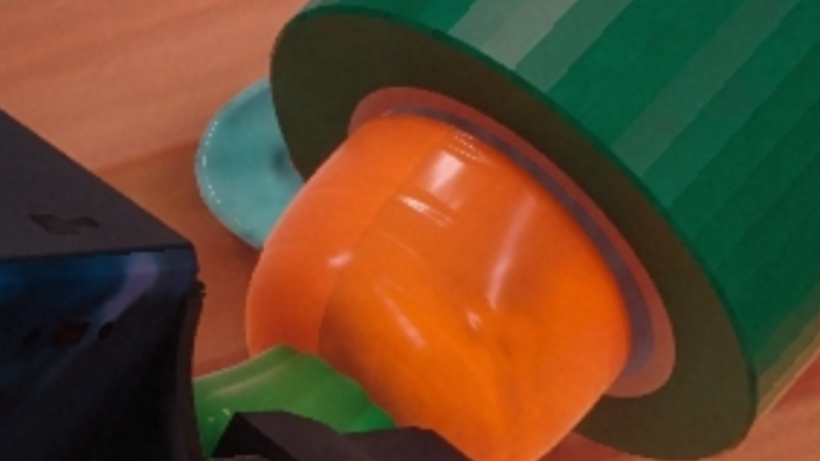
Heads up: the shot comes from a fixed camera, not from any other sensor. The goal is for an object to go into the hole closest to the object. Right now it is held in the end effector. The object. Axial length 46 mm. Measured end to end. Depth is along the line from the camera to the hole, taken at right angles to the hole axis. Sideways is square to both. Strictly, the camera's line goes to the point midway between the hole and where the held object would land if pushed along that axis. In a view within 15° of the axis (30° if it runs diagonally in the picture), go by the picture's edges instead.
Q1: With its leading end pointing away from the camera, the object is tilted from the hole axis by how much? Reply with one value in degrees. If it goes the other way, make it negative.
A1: 3

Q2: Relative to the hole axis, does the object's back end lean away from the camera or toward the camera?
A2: toward

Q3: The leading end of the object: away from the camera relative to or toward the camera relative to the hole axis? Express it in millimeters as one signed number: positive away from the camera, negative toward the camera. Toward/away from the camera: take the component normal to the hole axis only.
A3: -3.3

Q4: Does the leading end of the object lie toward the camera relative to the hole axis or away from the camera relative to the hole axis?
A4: toward
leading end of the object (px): (488, 244)
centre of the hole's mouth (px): (506, 241)
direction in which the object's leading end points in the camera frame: [0.59, -0.66, 0.46]
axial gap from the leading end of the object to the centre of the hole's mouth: 3.1 mm
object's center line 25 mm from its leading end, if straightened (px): (335, 412)
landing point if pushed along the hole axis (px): (507, 224)
